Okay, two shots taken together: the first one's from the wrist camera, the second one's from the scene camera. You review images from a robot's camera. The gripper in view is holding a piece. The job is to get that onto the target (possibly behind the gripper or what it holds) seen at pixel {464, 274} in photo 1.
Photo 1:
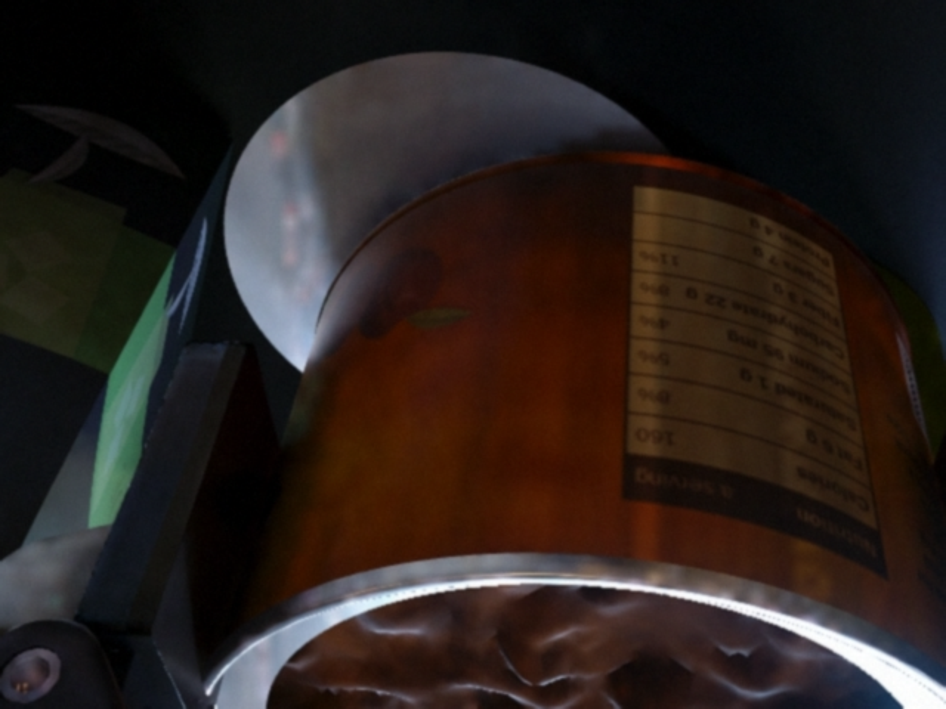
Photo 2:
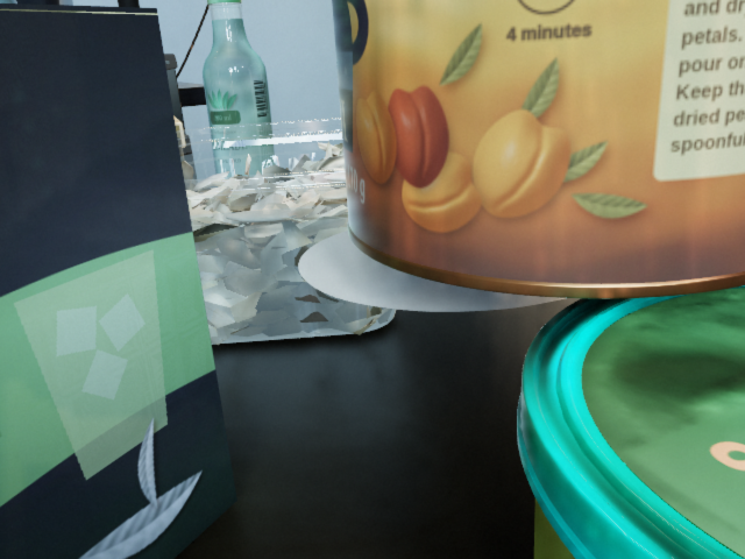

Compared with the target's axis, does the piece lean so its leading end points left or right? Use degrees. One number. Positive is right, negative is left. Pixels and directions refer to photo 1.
-1

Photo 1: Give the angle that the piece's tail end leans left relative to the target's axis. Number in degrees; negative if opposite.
-1

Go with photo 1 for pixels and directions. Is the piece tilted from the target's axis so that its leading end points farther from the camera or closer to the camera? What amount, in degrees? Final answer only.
closer, 1°

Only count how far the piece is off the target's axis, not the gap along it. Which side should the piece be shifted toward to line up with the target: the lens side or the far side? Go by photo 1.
the lens side
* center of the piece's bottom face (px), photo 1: (602, 393)
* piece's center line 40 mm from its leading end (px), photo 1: (590, 633)
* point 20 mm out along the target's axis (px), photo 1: (444, 369)
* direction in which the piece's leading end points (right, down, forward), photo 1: [0.12, -0.70, 0.70]
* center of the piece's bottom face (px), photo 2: (563, 217)
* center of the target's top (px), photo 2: (457, 250)
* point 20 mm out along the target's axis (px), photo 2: (455, 161)
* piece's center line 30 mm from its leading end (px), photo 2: (570, 55)
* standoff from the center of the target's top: 10 mm
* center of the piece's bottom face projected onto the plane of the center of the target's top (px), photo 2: (561, 266)
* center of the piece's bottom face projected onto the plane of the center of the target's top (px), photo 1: (605, 345)

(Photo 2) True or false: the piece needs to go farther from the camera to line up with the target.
True

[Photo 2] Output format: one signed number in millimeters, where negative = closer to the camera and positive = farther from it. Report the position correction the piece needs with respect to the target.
12
